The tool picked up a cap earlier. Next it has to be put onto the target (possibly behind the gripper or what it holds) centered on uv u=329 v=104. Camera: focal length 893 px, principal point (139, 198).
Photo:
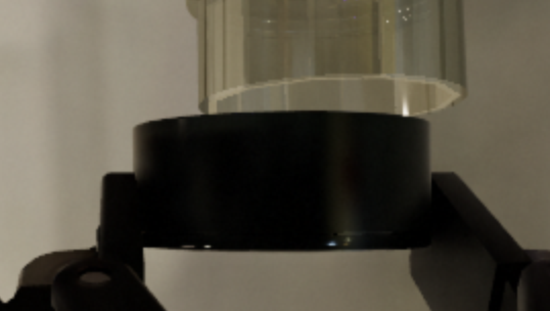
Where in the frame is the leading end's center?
(277, 127)
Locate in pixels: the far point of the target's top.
(326, 126)
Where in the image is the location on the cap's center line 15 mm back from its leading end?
(278, 207)
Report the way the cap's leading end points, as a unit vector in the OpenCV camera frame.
[0.00, -1.00, 0.02]
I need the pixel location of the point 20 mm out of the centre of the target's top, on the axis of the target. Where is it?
(332, 207)
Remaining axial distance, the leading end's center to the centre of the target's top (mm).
5.5 mm
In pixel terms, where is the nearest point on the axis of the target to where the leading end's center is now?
(329, 132)
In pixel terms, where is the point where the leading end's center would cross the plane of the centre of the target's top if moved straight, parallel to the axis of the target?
(277, 97)
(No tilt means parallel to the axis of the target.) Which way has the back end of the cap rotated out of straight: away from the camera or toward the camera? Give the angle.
Away from the camera, 4°
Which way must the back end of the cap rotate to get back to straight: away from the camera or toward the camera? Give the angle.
Toward the camera, 4°
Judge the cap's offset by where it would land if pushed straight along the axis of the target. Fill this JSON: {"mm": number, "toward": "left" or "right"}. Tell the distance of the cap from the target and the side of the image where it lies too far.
{"mm": 9.7, "toward": "left"}
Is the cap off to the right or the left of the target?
It's off to the left.
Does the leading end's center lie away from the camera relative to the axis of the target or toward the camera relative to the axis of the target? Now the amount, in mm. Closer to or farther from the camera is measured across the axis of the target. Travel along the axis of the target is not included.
toward, 8.9 mm
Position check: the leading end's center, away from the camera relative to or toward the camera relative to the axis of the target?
toward
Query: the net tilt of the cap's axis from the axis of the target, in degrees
5°
